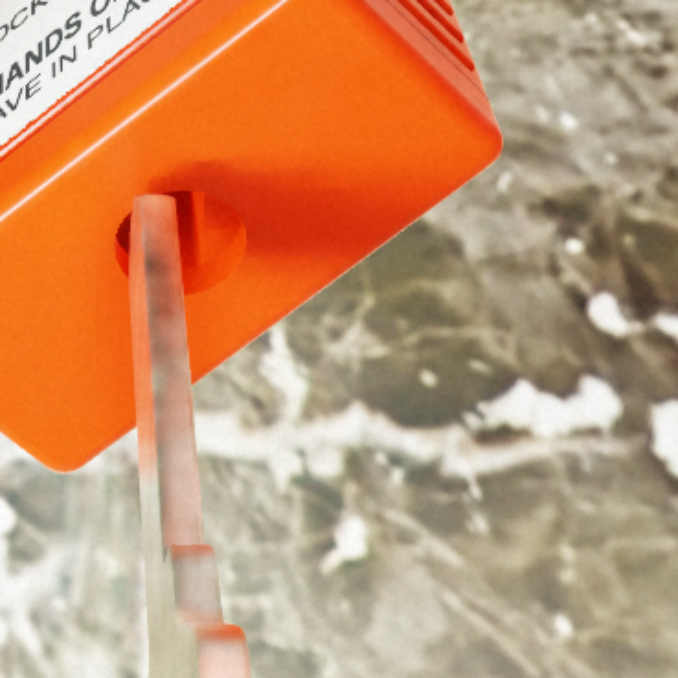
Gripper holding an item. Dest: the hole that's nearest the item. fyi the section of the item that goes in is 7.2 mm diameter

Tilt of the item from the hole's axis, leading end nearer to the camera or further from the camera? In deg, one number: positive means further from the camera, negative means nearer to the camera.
-4
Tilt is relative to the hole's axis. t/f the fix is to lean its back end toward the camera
true
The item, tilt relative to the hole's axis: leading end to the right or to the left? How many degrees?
right, 2°
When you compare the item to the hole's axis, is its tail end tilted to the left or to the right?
left
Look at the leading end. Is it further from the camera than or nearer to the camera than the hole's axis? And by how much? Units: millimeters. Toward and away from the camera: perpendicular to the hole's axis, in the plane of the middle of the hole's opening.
nearer, 3.8 mm
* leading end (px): (149, 208)
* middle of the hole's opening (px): (180, 243)
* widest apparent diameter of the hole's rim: 132 px
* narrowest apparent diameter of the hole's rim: 105 px
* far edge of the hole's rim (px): (186, 295)
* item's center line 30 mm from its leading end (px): (179, 634)
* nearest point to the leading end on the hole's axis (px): (181, 253)
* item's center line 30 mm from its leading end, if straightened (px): (195, 604)
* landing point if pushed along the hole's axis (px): (148, 199)
